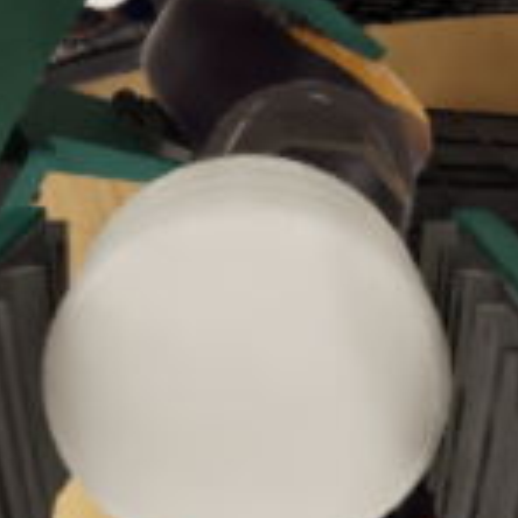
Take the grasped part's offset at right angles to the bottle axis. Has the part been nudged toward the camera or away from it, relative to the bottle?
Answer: Toward it

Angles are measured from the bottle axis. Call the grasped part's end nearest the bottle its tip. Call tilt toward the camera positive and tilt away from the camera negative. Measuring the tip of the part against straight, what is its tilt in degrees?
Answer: -7°

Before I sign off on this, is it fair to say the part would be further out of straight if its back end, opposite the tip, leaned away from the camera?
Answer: No

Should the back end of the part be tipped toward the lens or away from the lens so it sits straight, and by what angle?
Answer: Away from the lens, 7°

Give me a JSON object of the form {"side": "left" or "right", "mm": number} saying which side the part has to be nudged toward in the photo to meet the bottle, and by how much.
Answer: {"side": "right", "mm": 9.2}

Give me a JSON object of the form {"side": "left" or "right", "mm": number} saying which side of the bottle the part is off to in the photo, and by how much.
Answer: {"side": "left", "mm": 9.2}
